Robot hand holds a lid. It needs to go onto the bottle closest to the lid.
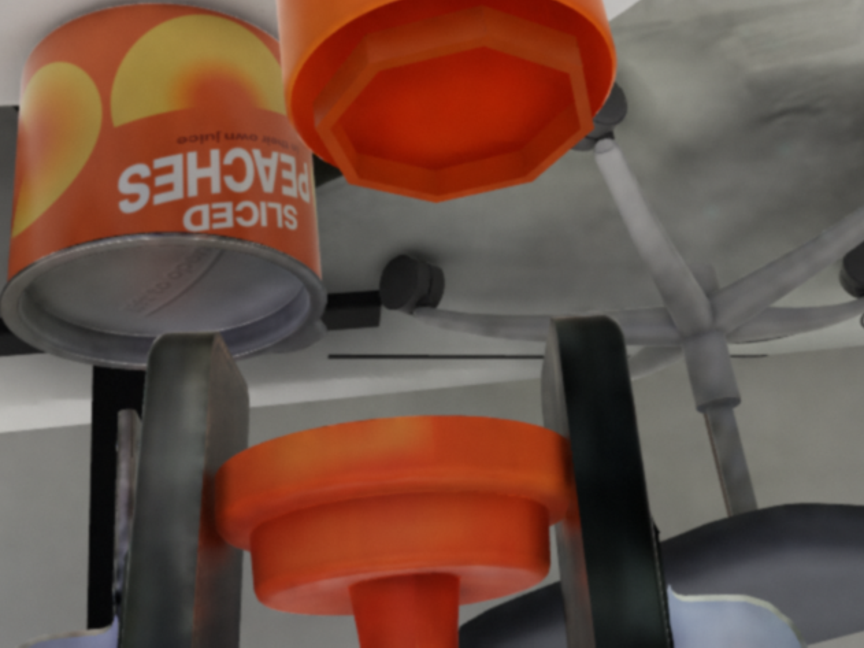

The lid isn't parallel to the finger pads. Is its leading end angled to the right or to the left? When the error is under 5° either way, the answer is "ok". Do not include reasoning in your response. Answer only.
ok
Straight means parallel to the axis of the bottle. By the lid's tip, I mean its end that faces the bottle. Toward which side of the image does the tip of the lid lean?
Right
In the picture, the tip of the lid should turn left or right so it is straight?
left
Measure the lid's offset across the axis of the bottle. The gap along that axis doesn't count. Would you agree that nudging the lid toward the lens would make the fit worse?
No
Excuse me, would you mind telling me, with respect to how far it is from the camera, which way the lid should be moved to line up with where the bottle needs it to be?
Nearer the camera
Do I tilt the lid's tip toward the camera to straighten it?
No.
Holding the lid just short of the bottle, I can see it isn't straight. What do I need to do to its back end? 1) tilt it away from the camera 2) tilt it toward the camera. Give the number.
2
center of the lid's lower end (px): [397, 466]
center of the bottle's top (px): [458, 128]
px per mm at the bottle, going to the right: 9.6
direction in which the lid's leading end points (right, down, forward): [-0.08, -0.90, 0.42]
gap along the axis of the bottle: 31.7 mm
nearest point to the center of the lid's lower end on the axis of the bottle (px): [502, 416]
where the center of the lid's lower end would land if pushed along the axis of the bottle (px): [369, 193]
